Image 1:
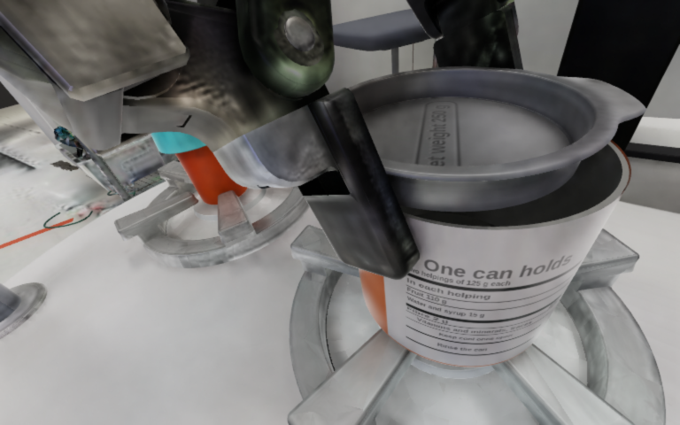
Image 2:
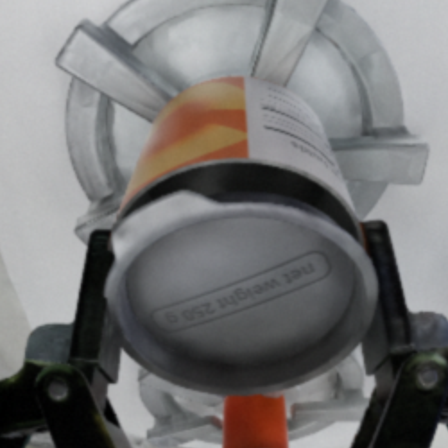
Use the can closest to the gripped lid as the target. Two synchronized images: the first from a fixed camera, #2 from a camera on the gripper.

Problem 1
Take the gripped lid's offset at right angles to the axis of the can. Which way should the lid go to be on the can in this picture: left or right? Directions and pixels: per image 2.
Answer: left
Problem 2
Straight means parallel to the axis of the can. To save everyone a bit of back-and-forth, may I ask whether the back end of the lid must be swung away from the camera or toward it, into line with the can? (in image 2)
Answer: Away
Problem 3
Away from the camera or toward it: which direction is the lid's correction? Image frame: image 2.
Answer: Toward the camera.
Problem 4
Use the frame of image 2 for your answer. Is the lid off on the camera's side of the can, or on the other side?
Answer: the other side
